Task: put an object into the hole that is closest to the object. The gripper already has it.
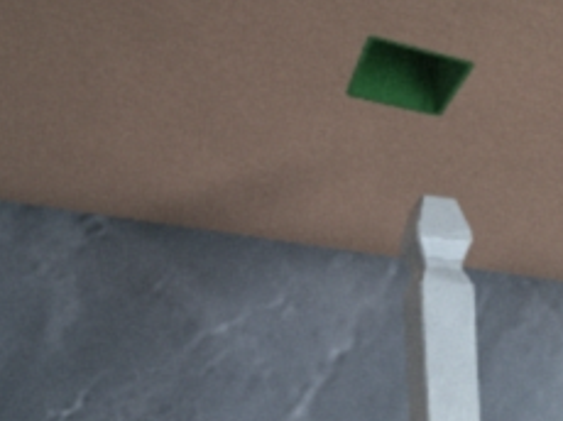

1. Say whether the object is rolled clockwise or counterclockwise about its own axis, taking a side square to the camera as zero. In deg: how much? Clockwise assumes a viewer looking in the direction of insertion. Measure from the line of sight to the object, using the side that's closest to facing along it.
21 degrees clockwise
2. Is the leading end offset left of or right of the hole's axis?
right
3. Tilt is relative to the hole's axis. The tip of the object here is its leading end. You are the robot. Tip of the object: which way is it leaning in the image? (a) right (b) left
b
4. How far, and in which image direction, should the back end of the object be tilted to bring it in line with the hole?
4° to the left
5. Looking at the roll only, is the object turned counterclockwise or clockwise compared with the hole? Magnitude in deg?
1 degree clockwise
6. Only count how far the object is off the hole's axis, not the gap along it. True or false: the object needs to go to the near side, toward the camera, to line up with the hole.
True
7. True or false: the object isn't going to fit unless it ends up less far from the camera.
True
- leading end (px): [432, 202]
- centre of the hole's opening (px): [407, 79]
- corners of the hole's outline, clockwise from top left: [372, 39], [469, 64], [437, 113], [350, 93]
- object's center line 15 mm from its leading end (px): [439, 327]
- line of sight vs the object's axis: 68 degrees
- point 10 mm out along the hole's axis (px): [406, 171]
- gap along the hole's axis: 11.5 mm
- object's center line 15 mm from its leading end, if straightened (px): [431, 328]
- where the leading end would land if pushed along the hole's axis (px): [434, 103]
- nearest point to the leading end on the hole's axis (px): [406, 185]
